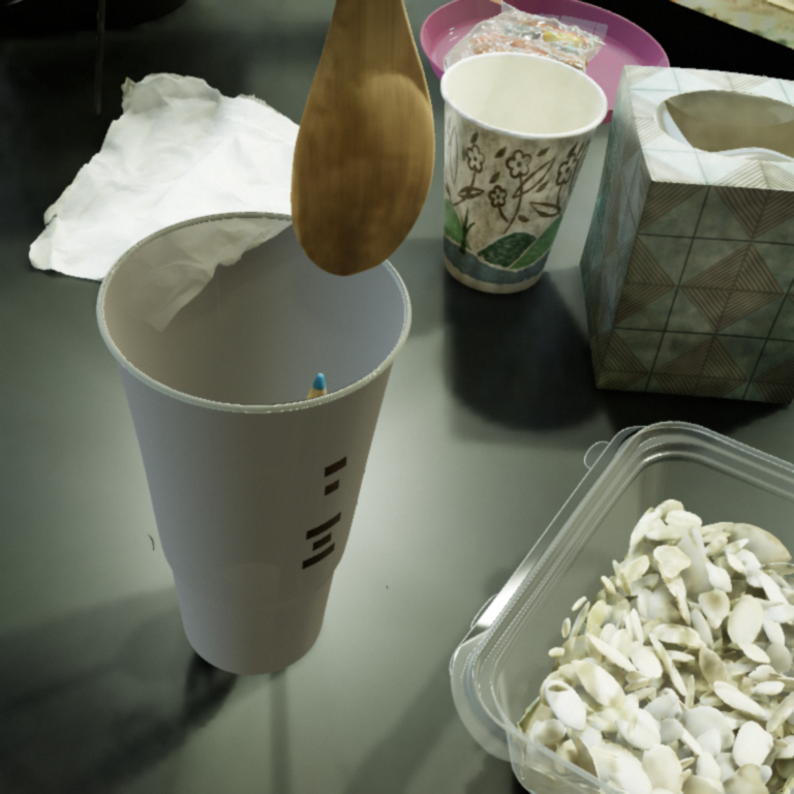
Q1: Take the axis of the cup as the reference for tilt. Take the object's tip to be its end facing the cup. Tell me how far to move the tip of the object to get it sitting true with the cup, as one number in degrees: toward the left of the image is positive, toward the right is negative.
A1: 4°
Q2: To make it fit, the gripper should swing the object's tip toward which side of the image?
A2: Left
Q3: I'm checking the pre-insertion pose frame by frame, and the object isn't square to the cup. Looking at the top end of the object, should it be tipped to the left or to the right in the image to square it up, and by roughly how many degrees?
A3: To the right, about 4°
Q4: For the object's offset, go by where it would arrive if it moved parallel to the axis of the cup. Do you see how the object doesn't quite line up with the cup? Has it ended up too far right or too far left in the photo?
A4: It's ended up too far right.
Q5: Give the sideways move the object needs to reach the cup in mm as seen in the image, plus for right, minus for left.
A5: -32 mm
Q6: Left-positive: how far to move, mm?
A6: 32 mm
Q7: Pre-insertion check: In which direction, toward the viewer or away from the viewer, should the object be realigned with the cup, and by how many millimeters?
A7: Toward the viewer, 15 mm
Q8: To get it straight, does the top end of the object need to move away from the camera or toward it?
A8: Away
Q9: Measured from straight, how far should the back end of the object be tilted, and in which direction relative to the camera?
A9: 2°, away from the camera
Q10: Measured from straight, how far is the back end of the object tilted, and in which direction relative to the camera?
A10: 2°, toward the camera
